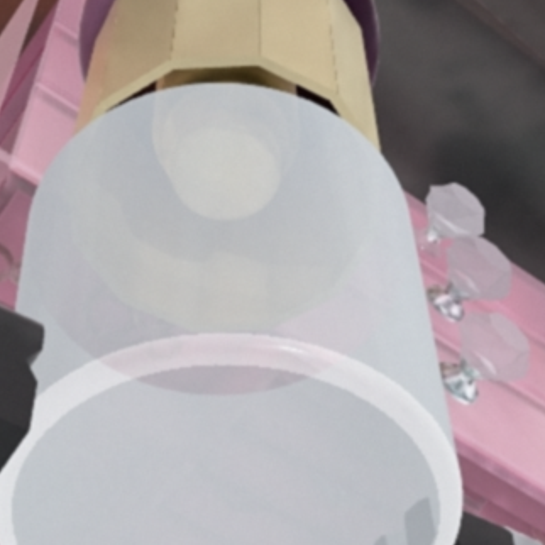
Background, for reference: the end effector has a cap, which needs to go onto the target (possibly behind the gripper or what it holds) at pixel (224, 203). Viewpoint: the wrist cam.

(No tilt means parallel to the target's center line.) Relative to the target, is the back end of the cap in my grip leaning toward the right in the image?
Yes

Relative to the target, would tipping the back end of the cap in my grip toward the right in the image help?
No

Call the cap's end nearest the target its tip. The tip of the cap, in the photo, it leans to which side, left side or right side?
left

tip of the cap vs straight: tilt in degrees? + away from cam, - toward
-5°

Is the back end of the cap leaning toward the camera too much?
No

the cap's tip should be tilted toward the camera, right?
no
